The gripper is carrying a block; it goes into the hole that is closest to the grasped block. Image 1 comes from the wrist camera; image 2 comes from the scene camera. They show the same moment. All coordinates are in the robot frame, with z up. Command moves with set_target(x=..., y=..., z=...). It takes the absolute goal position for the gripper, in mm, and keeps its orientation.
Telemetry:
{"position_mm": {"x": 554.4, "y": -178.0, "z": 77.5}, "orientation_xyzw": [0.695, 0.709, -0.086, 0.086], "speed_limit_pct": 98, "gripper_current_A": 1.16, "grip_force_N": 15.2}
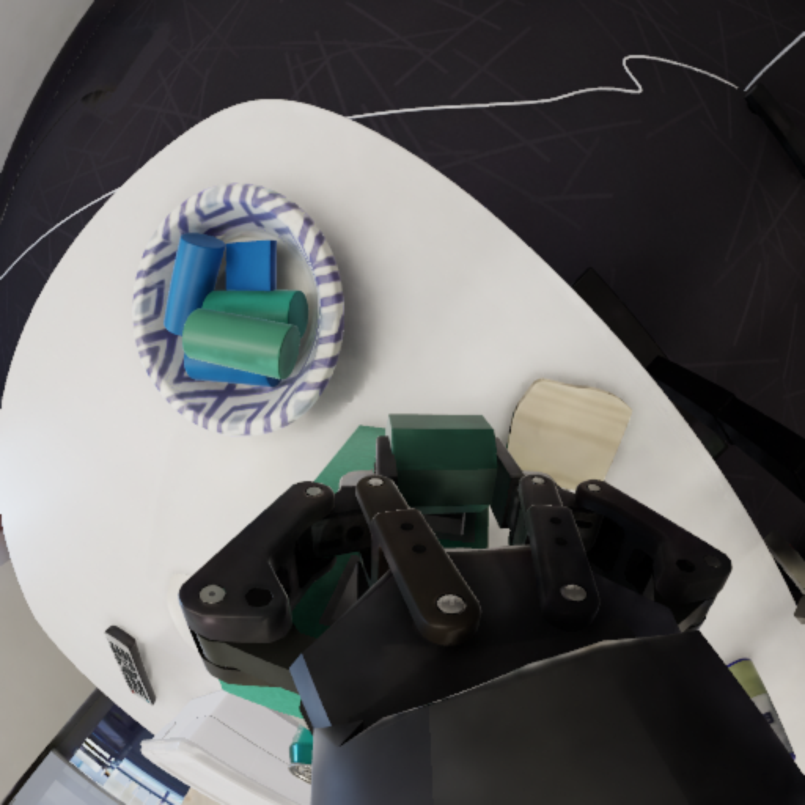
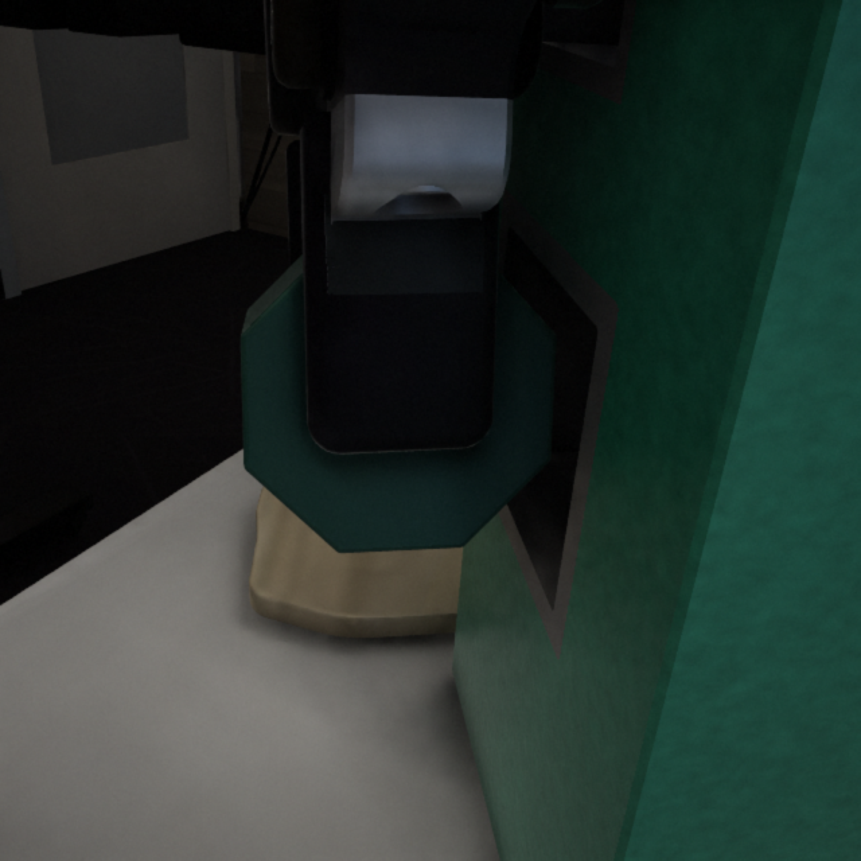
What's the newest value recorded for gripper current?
1.16 A
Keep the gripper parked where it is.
set_target(x=554.4, y=-178.0, z=77.5)
